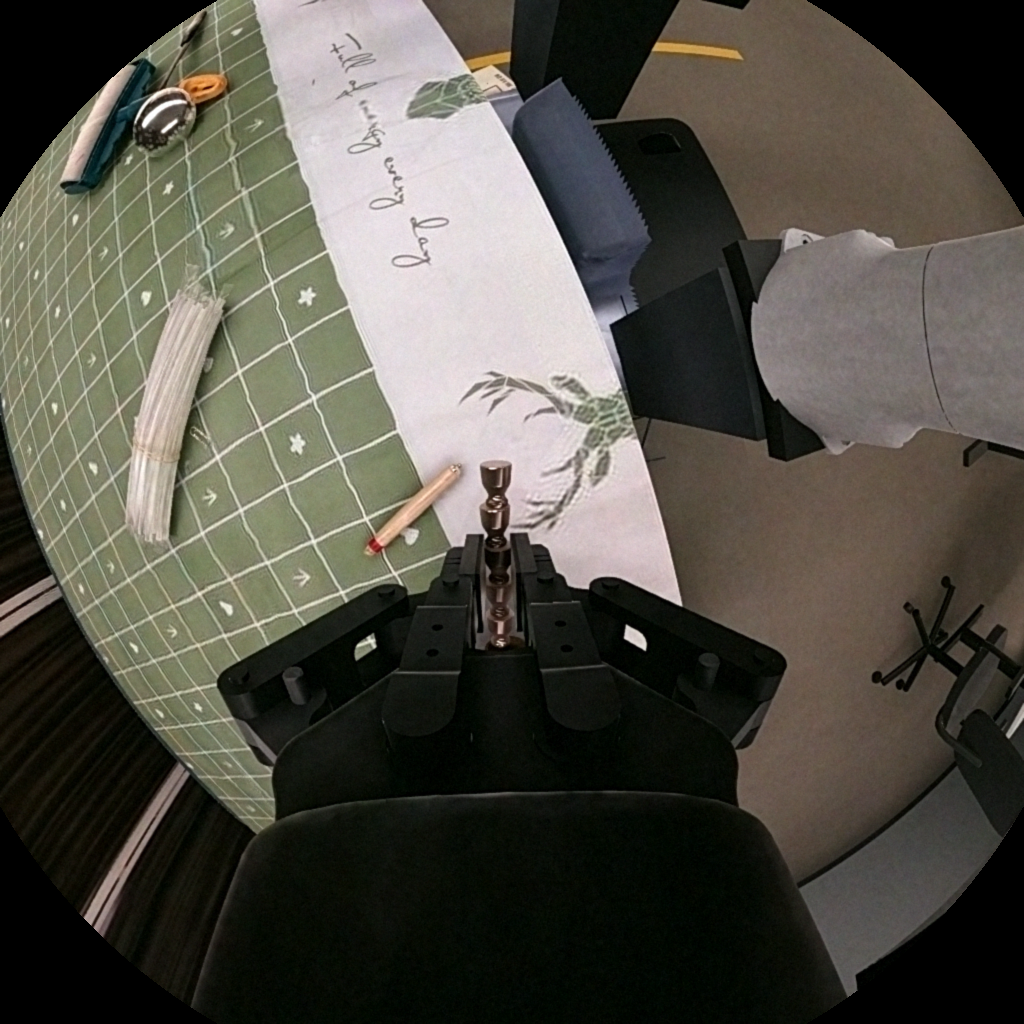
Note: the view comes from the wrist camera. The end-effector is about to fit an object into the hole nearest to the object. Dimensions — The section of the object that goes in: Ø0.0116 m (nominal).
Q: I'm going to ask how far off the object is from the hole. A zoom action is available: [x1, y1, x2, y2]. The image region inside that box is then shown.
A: [430, 560, 580, 710]
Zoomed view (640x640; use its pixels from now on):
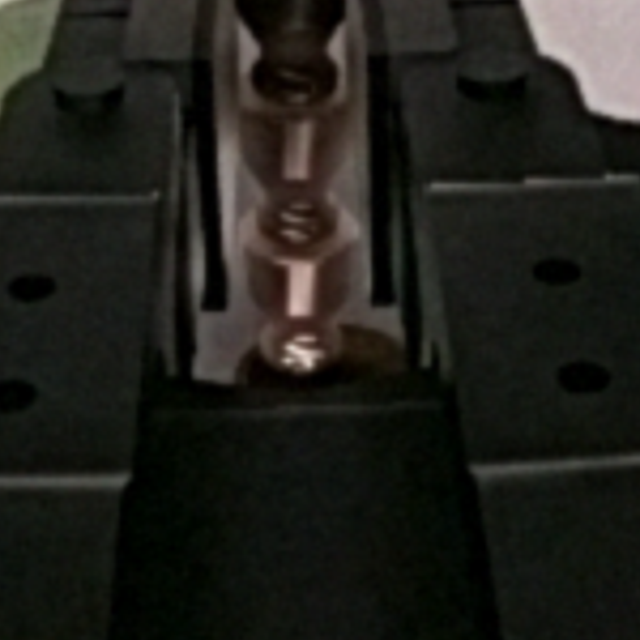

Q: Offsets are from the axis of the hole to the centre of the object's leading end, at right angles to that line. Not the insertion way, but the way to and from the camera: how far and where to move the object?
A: 3.4 mm farther from the camera

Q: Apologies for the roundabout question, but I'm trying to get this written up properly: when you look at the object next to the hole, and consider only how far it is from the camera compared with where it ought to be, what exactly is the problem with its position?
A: It's too close to the camera

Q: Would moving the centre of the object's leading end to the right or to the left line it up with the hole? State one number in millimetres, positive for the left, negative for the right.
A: -2.5

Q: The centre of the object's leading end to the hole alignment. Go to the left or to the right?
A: right

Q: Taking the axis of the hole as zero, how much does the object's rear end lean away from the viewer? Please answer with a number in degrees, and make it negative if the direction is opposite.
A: -3

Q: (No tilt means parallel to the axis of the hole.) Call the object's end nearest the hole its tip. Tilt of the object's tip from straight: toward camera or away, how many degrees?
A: Away, 3°
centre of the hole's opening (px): (327, 374)
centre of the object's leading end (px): (302, 352)
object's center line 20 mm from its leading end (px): (296, 191)
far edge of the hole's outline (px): (324, 330)
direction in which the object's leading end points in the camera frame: [0.02, 0.94, 0.34]
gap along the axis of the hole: 5.5 mm
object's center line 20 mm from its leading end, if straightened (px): (293, 185)
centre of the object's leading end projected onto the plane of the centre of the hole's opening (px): (304, 394)
